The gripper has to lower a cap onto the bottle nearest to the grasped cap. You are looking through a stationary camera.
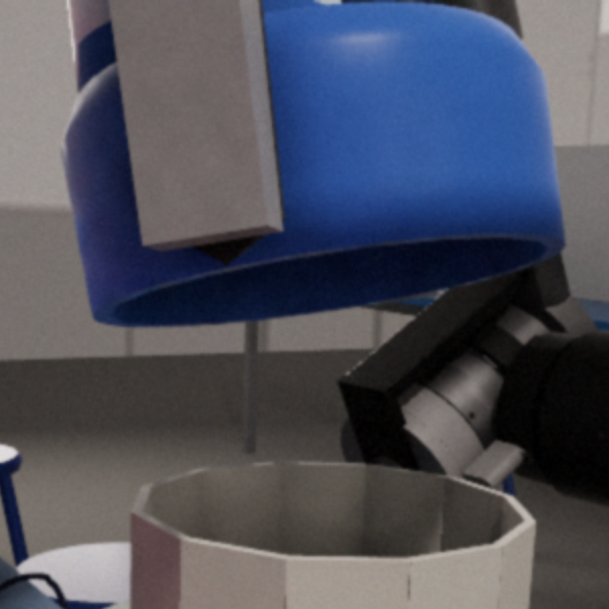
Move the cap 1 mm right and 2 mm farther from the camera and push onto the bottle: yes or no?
No. Swing the cap's top 11 degrees right and 11 degrees closer to the camera, pivoting on its leading end. Then make that move, and slide it straight on.

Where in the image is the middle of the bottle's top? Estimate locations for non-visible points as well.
(333, 502)

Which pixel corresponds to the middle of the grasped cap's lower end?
(330, 286)

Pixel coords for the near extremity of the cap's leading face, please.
(319, 250)

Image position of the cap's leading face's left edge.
(96, 321)

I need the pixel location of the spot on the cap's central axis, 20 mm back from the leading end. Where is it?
(306, 129)

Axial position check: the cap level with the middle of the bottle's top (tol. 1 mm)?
no

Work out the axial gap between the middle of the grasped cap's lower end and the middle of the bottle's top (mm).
29

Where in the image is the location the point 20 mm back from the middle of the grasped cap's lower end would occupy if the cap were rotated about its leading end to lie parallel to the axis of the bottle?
(336, 123)

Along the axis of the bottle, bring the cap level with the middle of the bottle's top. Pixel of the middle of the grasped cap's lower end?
(322, 505)
